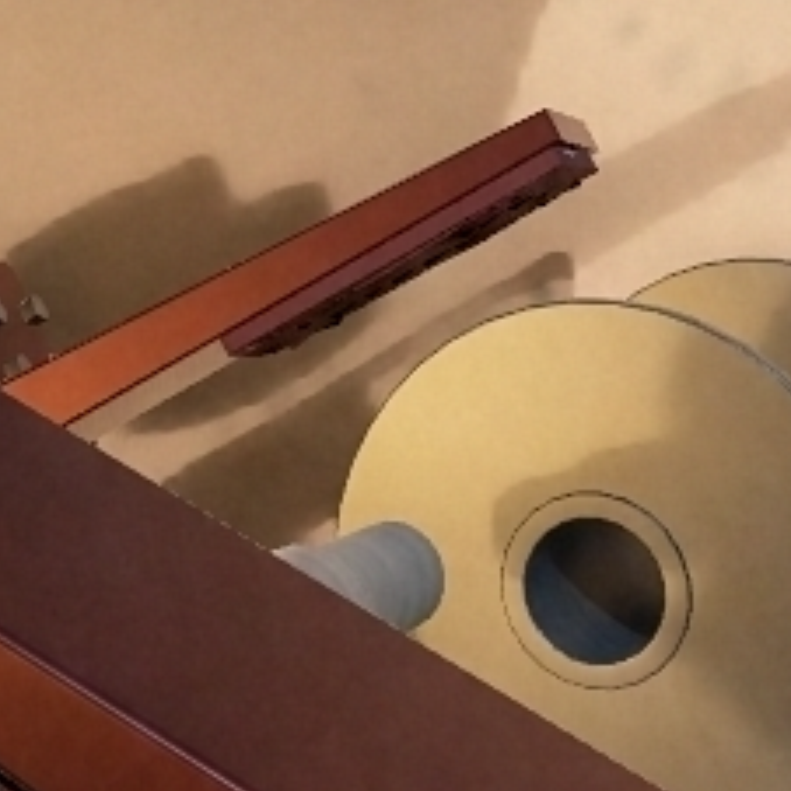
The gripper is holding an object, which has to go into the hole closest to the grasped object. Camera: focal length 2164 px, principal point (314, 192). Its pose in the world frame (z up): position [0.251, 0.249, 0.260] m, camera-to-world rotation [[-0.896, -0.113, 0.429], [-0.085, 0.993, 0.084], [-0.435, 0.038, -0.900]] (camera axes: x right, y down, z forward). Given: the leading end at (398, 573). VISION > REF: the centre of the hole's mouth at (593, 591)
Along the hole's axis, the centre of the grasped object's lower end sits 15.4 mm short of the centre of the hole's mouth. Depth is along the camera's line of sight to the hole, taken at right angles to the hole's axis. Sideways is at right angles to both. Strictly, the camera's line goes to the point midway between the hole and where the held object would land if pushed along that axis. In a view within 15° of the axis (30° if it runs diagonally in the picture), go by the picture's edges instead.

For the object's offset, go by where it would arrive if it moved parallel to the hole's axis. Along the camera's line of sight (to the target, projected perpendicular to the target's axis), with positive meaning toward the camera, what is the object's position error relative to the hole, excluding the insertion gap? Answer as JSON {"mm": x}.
{"mm": -9.5}
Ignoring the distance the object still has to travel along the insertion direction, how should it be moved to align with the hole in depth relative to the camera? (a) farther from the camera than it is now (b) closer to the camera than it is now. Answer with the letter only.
b
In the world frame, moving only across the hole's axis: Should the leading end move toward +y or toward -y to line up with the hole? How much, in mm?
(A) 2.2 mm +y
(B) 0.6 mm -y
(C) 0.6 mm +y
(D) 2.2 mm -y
A
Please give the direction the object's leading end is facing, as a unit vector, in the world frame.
[-0.01, 0.01, -1.00]
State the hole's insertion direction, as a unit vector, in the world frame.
[0.00, 0.00, -1.00]
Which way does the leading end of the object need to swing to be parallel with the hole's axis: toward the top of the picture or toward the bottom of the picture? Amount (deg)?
1° up
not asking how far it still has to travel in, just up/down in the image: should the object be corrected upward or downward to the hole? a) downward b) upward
a
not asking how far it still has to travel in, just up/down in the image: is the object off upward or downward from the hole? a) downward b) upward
b
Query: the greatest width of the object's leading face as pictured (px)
111
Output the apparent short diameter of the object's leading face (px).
97
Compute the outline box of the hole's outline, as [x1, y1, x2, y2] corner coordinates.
[525, 520, 663, 662]
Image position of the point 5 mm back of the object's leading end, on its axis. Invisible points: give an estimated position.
(376, 584)
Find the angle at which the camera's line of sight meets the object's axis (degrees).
27
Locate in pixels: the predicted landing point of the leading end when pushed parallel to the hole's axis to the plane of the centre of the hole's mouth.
(462, 542)
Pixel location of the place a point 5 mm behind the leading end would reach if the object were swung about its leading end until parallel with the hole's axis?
(376, 584)
